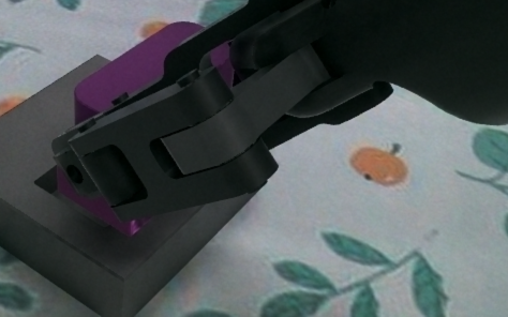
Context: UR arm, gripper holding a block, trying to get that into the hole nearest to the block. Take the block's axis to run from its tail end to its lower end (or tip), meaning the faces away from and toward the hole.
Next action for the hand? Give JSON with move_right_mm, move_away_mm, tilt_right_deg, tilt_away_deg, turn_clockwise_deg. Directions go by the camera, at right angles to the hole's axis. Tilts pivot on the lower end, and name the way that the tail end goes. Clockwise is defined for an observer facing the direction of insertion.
{"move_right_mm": -10.0, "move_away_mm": 20.9, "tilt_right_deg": 1, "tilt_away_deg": 0, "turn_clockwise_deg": -2}
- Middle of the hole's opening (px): (126, 157)
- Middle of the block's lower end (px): (153, 163)
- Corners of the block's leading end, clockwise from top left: (56, 190), (173, 102), (242, 138), (129, 237)
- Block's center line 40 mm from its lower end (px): (158, 70)
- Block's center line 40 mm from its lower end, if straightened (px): (162, 70)
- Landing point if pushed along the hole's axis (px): (150, 198)
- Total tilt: 2 deg
